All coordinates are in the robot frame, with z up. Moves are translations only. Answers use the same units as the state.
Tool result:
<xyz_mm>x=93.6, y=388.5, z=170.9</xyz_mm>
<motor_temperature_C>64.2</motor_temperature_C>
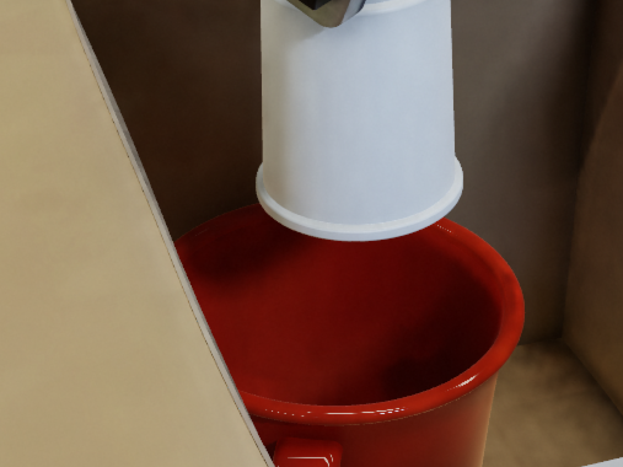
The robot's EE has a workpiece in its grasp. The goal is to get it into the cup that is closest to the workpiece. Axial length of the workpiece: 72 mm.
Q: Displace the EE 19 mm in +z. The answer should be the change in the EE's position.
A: x=0.0, y=0.0, z=19.0

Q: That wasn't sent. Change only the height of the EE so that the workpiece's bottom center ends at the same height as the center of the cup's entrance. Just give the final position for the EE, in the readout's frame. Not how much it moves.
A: x=93.6, y=388.5, z=140.0

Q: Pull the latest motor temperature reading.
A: 64.2 C
